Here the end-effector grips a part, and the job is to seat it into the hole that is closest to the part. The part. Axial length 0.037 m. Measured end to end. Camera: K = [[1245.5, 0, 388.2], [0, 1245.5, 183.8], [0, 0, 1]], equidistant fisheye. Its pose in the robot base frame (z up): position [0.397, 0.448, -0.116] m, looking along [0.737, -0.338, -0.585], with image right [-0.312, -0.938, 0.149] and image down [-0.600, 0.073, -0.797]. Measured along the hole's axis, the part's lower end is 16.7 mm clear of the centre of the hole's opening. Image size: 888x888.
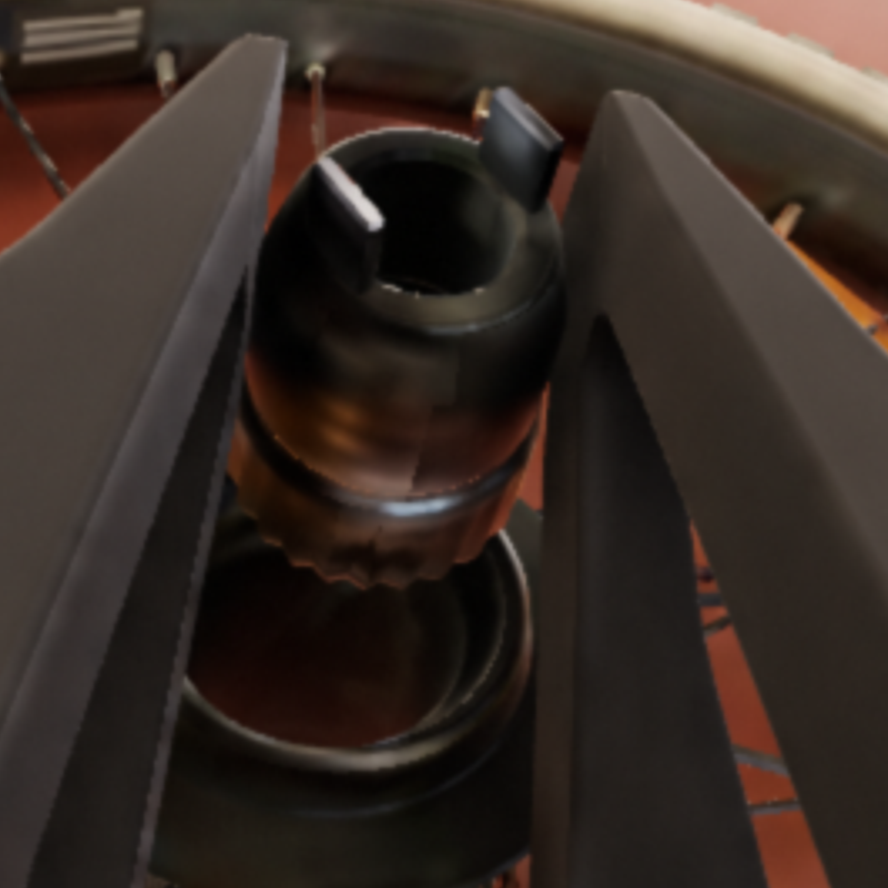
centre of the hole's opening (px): (326, 582)
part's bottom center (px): (370, 471)
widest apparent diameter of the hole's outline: 373 px
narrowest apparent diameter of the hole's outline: 298 px
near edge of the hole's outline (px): (291, 742)
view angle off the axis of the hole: 36°
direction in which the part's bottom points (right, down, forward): [-0.13, 0.69, 0.72]
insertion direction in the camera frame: [-0.15, 0.80, 0.59]
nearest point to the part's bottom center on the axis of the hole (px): (349, 466)
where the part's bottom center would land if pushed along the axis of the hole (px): (344, 586)
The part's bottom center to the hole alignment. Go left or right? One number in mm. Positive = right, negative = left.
-2
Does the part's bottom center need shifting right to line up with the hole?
no
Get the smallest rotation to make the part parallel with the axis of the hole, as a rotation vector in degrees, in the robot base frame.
[4, 9, 0]
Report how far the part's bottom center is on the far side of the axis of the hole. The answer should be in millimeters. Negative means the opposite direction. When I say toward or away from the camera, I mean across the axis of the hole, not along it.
0
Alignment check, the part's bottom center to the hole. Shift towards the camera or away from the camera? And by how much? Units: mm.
0 mm
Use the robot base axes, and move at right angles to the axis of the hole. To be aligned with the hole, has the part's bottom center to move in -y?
no
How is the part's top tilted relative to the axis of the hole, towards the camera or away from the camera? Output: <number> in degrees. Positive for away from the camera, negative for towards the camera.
-10
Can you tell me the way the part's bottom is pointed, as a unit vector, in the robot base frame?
[0.16, -0.07, -0.99]
